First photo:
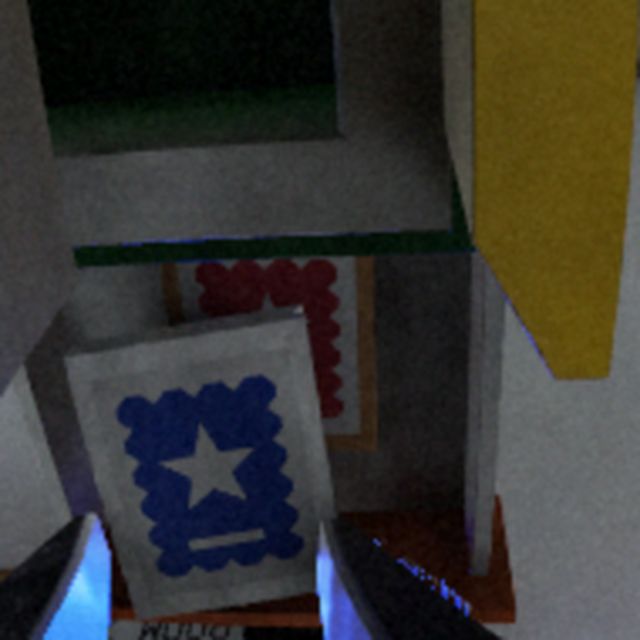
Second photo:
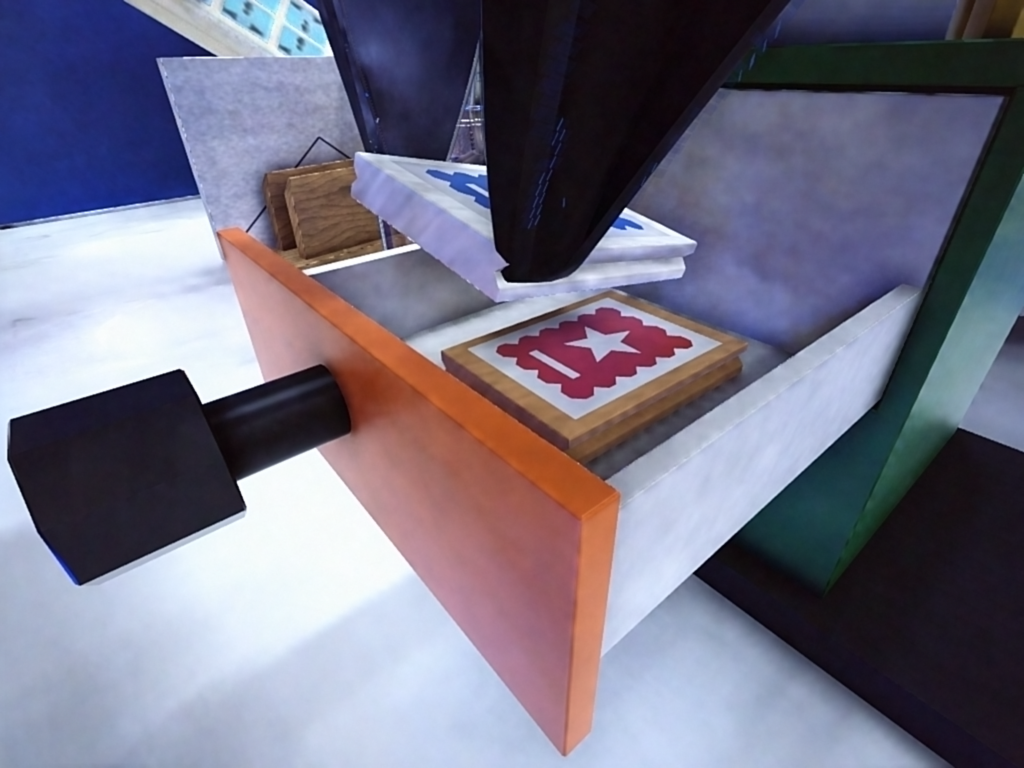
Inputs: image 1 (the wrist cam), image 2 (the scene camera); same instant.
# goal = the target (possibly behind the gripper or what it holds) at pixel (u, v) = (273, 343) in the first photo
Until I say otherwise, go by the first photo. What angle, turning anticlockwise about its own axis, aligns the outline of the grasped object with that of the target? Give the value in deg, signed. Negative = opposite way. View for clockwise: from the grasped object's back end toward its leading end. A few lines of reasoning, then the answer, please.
Across its leading end, its midline runs from (105, 480) to (323, 443)
Matched to the target, that would run from (103, 470) to (324, 454)
So it's rolled about 6° anticlockwise
Final answer: -6
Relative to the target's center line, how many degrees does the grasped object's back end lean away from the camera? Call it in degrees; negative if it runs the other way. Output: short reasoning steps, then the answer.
If it were straight, the grasped object would be seen about 41° from end-on
It's seen about 26° from end-on
Its back end leans 41 - 26 = 15° nearer to the camera, so its leading end points further from the camera
Final answer: -15
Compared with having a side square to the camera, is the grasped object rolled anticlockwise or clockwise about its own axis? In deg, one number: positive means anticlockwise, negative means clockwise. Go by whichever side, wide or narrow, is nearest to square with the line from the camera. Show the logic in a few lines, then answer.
Across its leading end, its midline runs from (105, 480) to (323, 443)
Square to the camera, that would run from (102, 459) to (324, 464)
So it's rolled about 12° anticlockwise
Final answer: 12
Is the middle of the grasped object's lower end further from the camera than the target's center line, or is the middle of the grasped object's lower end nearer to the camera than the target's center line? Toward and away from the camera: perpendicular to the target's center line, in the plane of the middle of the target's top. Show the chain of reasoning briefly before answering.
The first photo: leading end at (213, 462), target at (273, 343)
The second photo: leading end at (528, 240), target at (595, 346)
Let g be the gap along the axis, d the offset away from the first photo's camera, and s the offset to the right in the first photo
s ≈ -4.2 mm
In the first photo it looks 18.2 mm out along the axis: 0.53 g + 0.85 d + 0.03 s = 18.2
In the second photo it looks 15.1 mm out along the axis: 0.89 g - 0.24 d - 0.4 s = 15.1
Solving: g = 17.9 mm, d = 10.4 mm
Final answer: Further
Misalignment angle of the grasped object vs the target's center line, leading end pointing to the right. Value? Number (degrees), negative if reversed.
-7
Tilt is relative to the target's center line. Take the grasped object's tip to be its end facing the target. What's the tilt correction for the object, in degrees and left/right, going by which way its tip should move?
7° right
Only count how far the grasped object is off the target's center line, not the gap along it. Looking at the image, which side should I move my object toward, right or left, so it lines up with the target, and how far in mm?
Right, 4.2 mm
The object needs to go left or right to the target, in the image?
Right
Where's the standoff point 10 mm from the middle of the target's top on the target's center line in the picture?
(264, 380)
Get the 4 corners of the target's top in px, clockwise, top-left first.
(155, 218), (377, 215), (377, 453), (188, 449)
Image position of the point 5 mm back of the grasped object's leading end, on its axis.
(213, 479)
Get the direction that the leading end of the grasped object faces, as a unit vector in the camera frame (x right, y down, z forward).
[-0.13, -0.30, 0.95]
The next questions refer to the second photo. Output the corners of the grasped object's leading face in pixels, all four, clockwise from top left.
(349, 196), (546, 205), (681, 278), (496, 303)
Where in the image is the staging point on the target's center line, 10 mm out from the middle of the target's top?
(600, 290)
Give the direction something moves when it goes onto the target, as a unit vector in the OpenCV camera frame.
[0.02, 0.85, 0.53]
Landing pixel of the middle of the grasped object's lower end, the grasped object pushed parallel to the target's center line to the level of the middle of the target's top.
(528, 347)
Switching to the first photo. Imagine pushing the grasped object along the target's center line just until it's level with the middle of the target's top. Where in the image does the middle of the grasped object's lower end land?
(233, 391)
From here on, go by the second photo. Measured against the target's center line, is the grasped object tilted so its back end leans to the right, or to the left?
Right
